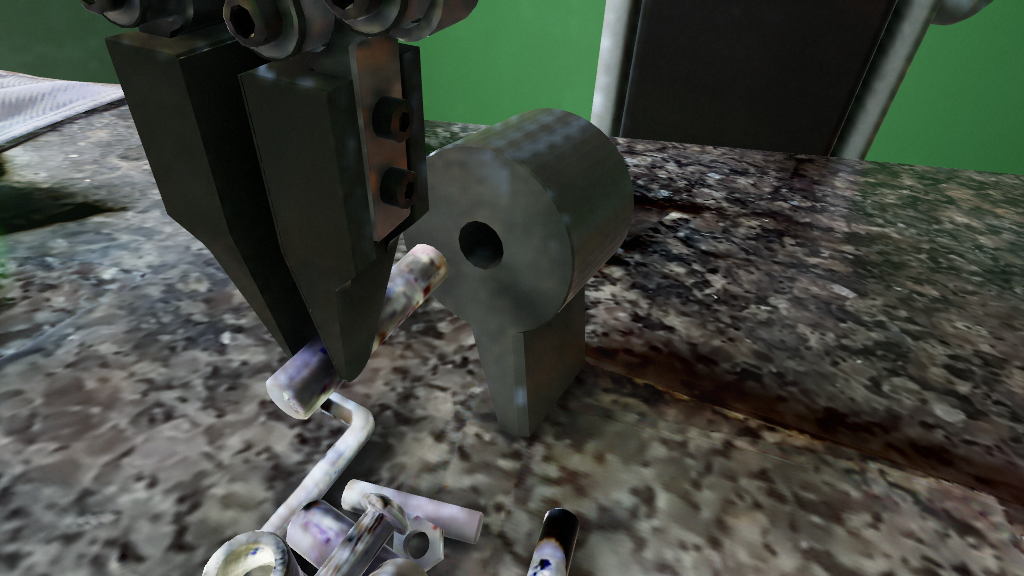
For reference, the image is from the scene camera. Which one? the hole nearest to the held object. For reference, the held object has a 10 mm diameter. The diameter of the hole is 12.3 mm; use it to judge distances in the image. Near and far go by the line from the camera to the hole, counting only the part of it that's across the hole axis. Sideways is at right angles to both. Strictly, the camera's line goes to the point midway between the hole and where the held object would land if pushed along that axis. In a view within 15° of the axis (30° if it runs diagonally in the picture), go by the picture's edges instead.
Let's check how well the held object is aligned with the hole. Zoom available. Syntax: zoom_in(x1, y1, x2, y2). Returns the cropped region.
zoom_in(380, 180, 590, 390)
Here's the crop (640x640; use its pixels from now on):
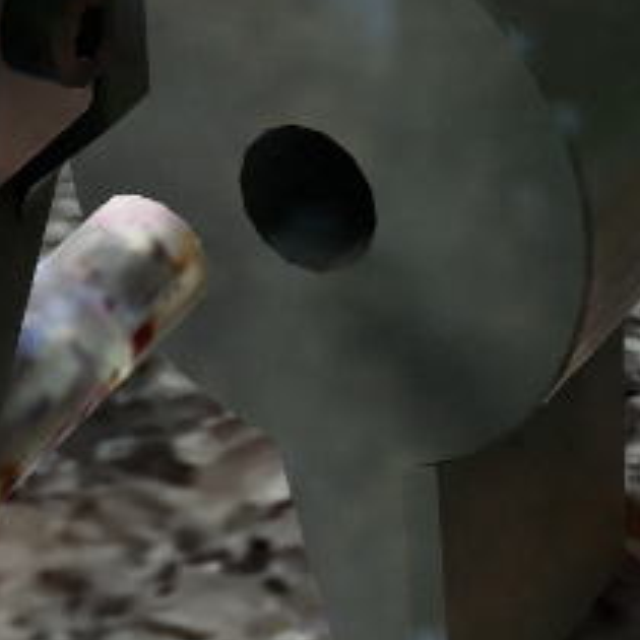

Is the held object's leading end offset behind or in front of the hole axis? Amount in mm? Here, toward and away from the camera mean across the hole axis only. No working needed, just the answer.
5 mm behind

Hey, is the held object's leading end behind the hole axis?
Yes

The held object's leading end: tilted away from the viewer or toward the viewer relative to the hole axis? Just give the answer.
Toward

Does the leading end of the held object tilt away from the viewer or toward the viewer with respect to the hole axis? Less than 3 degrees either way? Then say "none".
Toward

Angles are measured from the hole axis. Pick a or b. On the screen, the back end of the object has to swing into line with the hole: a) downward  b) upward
b

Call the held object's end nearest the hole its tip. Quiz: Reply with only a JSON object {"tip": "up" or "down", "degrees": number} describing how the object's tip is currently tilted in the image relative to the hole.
{"tip": "up", "degrees": 8}
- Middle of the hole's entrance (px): [306, 200]
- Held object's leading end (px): [159, 246]
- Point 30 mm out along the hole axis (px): [56, 377]
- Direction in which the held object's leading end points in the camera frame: [0.50, -0.58, 0.64]
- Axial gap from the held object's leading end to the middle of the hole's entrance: 11 mm
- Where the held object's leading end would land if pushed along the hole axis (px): [240, 192]
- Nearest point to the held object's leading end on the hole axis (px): [228, 255]
